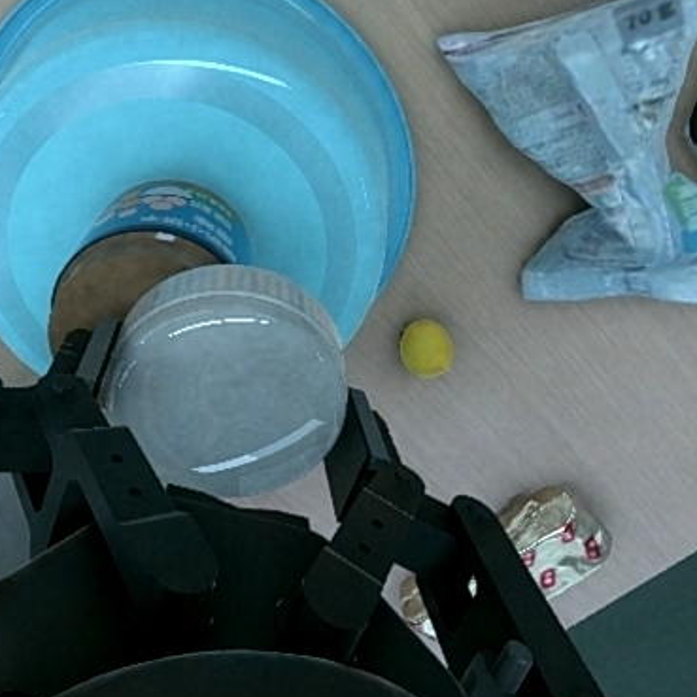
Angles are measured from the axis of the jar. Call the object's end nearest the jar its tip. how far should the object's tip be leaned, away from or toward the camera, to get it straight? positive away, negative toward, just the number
+2°
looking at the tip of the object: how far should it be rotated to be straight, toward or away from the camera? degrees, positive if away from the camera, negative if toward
+2°
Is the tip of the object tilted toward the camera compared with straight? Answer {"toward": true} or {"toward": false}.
{"toward": true}
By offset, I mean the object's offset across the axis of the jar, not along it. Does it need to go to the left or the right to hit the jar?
left
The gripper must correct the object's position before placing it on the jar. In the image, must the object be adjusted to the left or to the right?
To the left
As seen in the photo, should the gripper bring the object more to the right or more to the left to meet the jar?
It should bring it more to the left.
